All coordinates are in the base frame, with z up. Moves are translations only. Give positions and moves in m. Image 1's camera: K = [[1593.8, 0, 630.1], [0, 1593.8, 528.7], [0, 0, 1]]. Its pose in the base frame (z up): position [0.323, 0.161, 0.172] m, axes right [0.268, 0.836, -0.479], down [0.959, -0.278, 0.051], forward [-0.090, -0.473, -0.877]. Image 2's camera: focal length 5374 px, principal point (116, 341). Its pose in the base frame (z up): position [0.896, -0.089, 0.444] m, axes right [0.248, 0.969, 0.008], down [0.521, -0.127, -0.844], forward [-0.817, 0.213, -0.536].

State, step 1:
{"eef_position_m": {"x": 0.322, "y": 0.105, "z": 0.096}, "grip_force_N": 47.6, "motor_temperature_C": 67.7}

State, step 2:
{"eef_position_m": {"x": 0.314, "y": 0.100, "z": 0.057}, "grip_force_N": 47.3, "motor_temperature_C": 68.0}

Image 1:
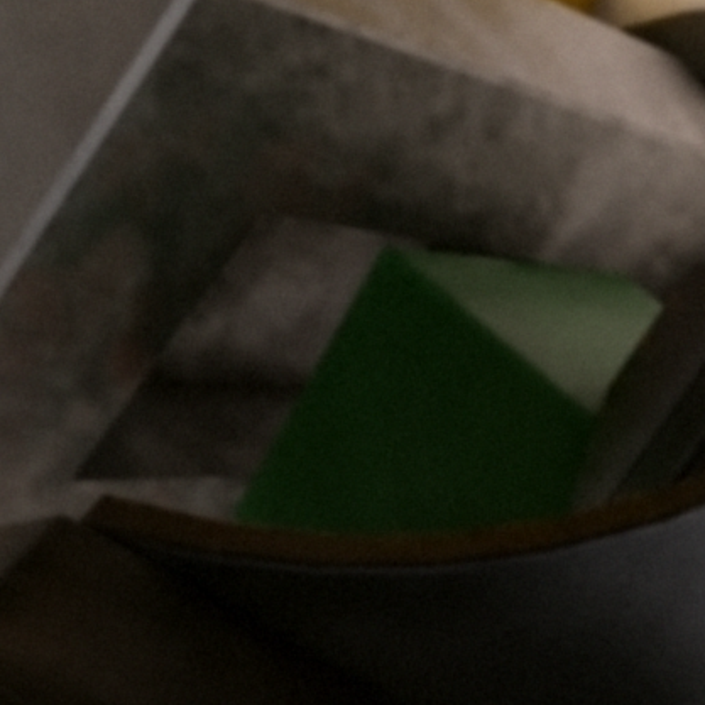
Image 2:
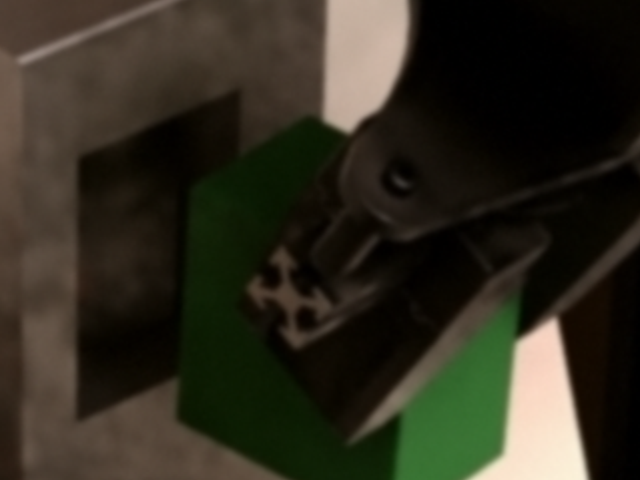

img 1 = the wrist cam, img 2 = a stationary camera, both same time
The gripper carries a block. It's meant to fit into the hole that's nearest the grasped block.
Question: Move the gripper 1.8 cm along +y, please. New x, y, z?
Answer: {"x": 0.314, "y": 0.118, "z": 0.057}
